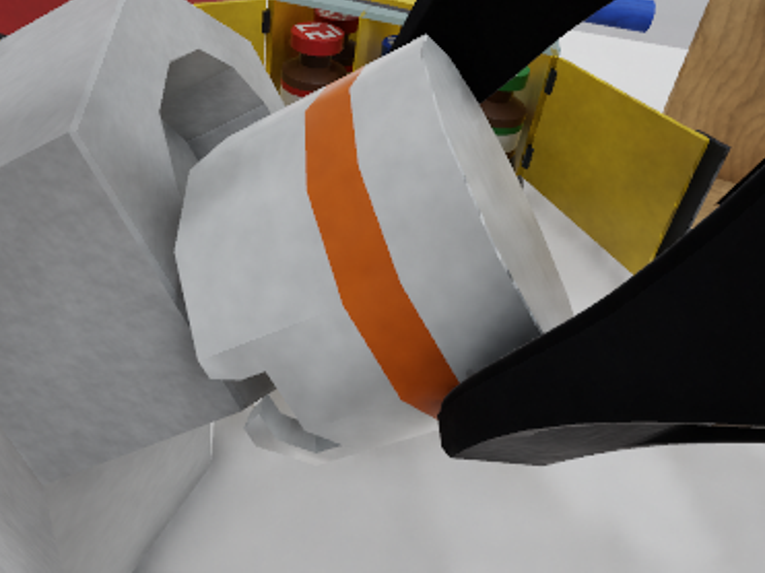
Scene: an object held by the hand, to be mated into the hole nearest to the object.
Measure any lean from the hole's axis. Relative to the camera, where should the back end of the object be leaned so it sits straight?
Away from the camera
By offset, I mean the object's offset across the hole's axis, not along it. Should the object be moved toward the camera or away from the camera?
away from the camera
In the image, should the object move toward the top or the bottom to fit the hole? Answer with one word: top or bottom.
top
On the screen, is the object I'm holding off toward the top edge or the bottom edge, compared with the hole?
bottom
